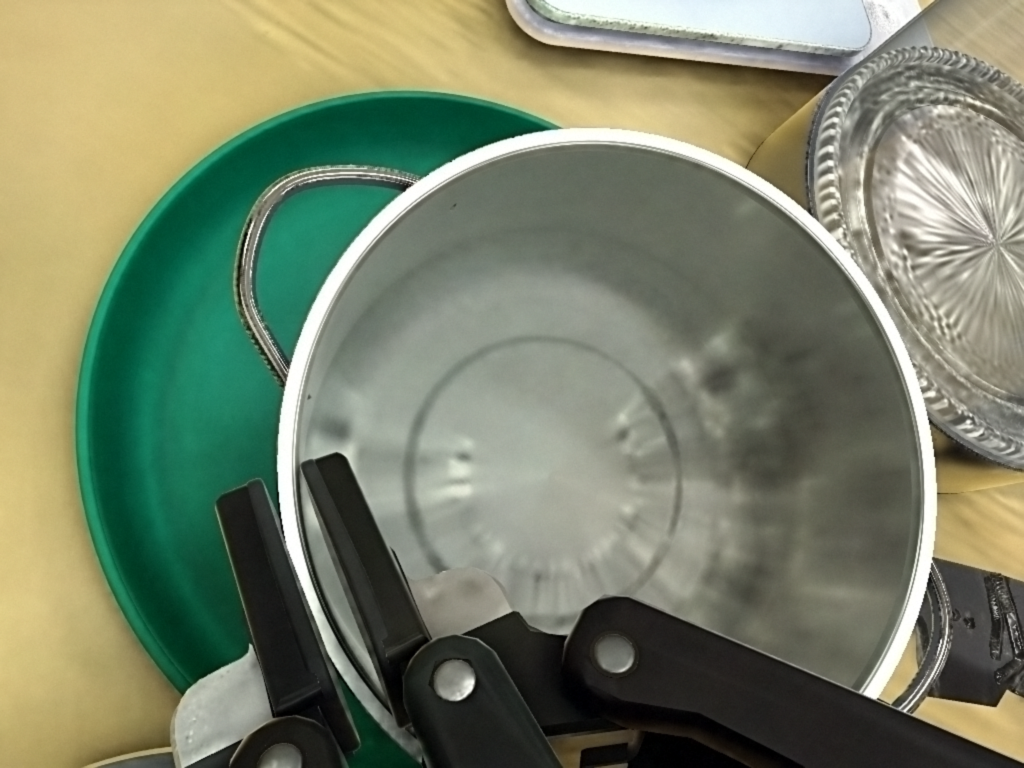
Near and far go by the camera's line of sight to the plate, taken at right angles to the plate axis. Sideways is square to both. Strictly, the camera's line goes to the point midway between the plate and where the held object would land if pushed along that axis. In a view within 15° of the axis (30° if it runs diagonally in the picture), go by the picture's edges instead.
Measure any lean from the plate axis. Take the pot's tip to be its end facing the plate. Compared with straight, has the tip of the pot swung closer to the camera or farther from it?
farther

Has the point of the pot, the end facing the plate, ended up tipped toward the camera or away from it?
Away from it

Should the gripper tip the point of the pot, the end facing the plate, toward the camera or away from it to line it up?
Toward the camera

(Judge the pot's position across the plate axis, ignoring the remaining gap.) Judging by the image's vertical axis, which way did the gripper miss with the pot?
Down
